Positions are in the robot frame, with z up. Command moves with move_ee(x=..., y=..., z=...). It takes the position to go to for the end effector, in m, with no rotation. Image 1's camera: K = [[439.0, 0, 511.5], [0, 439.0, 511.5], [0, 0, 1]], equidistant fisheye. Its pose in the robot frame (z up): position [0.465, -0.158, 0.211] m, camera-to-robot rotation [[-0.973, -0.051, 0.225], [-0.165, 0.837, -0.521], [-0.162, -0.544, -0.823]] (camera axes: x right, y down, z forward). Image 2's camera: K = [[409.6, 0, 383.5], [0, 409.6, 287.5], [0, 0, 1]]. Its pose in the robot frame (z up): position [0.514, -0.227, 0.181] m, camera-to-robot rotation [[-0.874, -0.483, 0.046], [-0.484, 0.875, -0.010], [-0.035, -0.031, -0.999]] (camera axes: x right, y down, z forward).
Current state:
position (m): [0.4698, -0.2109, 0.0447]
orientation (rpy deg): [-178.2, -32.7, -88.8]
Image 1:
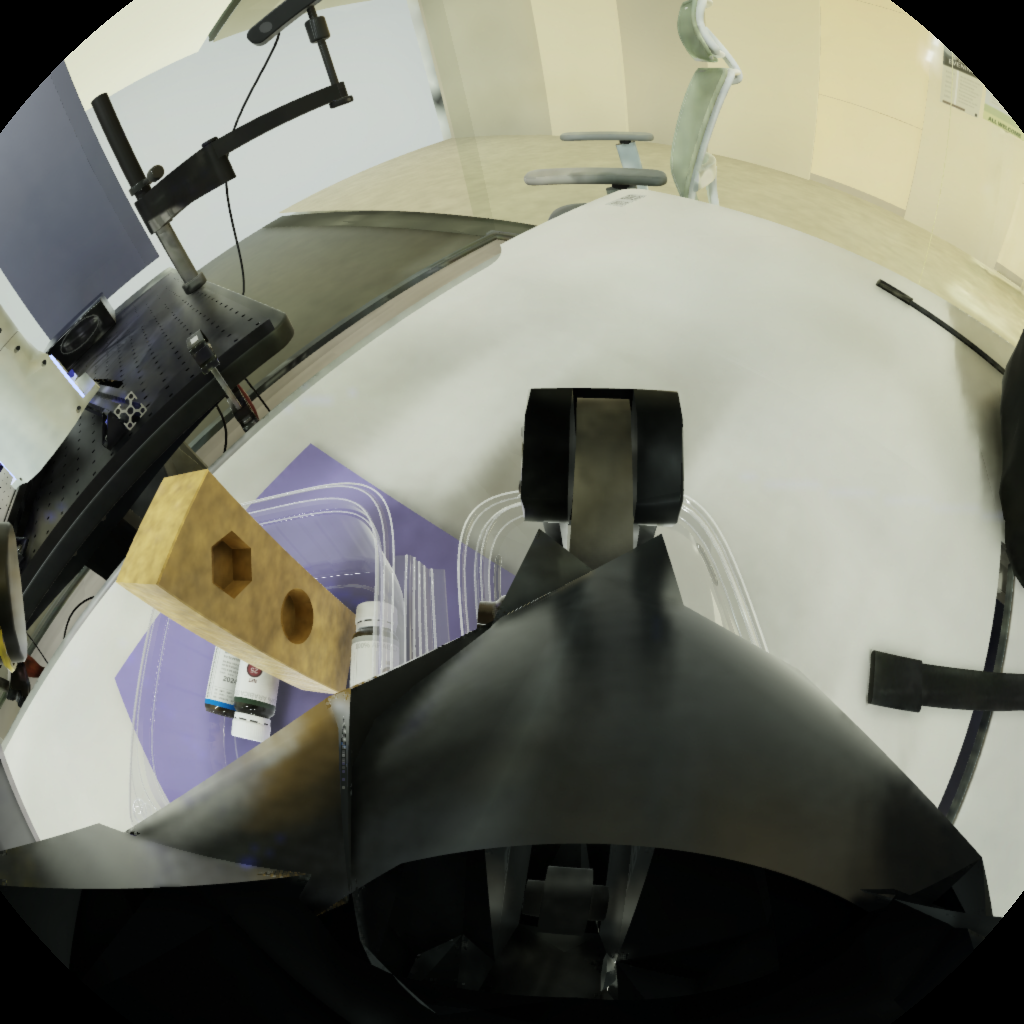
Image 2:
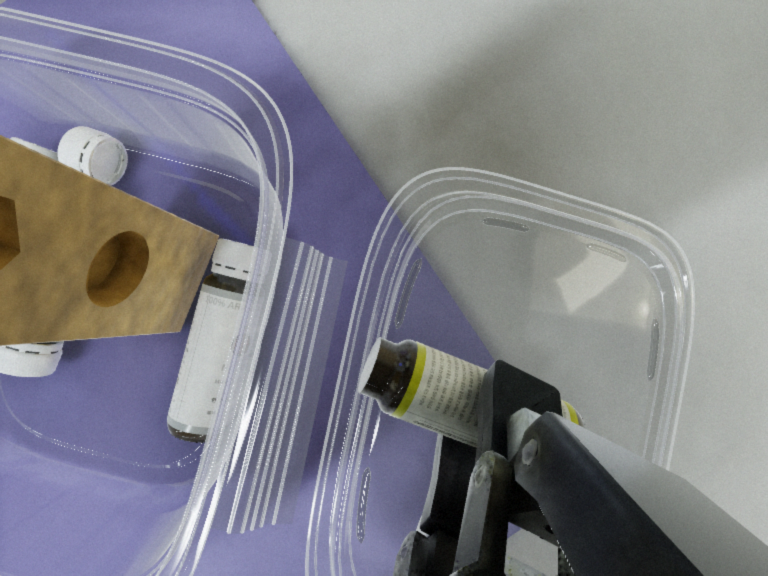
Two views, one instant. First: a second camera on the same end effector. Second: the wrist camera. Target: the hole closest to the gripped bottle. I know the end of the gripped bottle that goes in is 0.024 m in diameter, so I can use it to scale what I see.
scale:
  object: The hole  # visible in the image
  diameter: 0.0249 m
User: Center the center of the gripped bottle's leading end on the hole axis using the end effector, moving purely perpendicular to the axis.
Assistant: move_ee(x=0.4699, y=-0.2114, z=0.0496)
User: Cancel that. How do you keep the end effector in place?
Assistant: move_ee(x=0.4698, y=-0.2109, z=0.0447)
